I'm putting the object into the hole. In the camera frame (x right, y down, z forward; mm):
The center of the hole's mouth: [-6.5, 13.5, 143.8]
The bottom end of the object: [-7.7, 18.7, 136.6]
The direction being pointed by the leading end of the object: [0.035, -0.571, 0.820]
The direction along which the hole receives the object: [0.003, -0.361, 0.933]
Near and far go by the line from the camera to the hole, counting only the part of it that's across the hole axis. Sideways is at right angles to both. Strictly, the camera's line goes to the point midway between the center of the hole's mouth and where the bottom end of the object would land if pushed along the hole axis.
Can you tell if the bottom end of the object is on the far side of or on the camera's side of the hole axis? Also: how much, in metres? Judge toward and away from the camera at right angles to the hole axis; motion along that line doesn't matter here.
far side, 0.002 m
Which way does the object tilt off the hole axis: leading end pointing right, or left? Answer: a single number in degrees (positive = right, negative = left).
0
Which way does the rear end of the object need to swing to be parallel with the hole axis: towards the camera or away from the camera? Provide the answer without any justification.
towards
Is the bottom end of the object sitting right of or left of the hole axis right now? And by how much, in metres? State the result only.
left, 0.001 m
